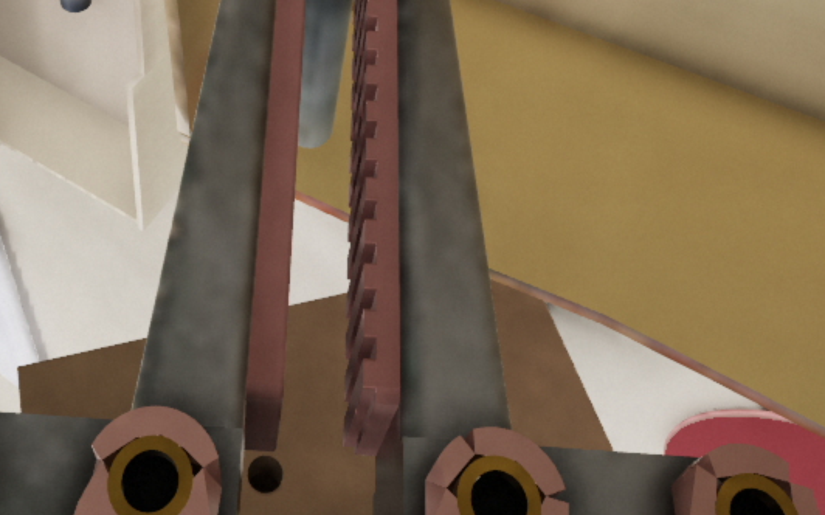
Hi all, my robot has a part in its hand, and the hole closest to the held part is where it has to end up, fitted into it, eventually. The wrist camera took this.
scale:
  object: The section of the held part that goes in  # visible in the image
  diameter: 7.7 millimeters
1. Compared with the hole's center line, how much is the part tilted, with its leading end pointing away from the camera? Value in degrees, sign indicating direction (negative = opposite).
6
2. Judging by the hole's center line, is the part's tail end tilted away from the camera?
no
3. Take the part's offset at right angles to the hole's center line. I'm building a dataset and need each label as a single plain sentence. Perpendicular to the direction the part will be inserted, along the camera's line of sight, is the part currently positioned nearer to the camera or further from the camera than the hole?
It is positioned further from the camera.
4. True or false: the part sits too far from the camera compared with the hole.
True
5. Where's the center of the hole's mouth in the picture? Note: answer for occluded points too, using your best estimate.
[265, 474]
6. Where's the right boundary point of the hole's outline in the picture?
[282, 476]
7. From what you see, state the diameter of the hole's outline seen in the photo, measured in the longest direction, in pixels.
38 px
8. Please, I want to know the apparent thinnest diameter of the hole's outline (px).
35 px
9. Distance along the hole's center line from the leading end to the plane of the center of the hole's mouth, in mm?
125.4 mm
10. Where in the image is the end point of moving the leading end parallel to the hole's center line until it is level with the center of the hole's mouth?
[268, 434]
